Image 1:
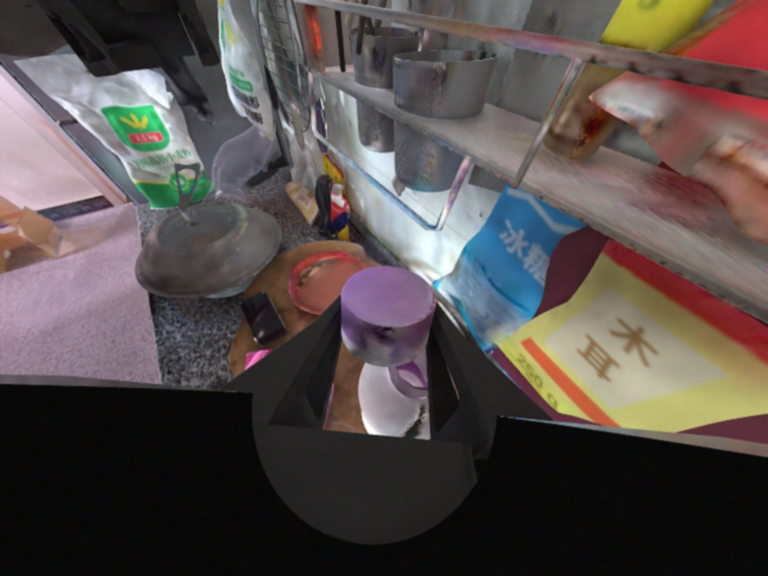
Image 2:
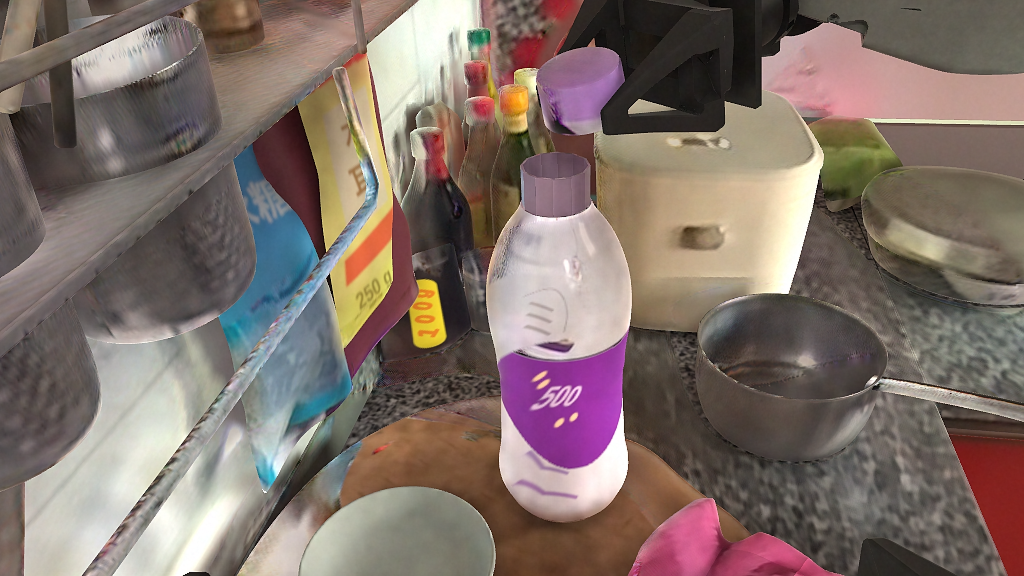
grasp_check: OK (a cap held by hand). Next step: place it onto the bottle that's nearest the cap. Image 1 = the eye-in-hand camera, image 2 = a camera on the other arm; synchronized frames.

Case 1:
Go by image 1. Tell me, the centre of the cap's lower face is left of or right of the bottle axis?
Left
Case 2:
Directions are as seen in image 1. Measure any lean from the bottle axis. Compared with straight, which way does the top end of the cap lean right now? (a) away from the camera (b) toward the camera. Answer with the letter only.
a
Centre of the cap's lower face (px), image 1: (385, 328)
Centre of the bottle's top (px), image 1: (421, 358)
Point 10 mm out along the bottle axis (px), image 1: (424, 353)
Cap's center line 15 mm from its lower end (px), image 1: (387, 309)
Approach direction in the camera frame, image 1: [-0.04, 0.58, 0.81]
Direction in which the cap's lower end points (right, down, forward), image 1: [-0.07, 0.77, 0.63]
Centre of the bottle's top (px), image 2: (555, 165)
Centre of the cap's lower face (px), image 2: (586, 111)
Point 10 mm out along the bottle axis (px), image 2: (554, 149)
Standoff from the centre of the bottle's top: 40.6 mm
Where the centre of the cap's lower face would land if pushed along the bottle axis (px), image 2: (586, 178)
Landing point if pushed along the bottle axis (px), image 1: (382, 353)
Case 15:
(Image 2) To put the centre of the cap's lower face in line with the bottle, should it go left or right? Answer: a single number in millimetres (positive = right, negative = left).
-18.6
